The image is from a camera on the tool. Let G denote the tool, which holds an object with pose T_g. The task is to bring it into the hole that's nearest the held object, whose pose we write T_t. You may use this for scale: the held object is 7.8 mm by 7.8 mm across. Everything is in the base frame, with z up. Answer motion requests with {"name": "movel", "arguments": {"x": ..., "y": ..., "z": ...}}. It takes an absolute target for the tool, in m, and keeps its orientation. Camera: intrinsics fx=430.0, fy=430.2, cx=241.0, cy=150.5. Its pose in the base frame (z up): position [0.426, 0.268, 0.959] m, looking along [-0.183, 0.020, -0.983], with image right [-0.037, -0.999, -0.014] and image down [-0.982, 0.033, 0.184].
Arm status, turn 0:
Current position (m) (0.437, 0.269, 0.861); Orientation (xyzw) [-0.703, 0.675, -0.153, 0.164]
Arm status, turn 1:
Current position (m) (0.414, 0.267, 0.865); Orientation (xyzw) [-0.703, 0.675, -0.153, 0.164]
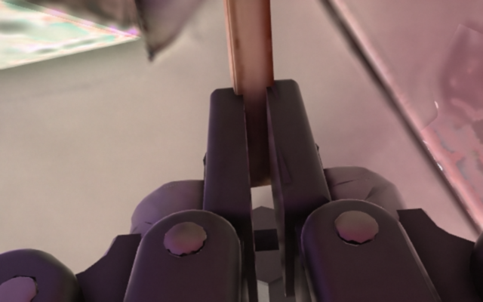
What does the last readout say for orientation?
[-0.703, 0.675, -0.153, 0.164]
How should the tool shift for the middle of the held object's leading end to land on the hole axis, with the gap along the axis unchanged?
{"name": "movel", "arguments": {"x": 0.416, "y": 0.267, "z": 0.859}}
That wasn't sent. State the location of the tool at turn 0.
(0.437, 0.269, 0.861)
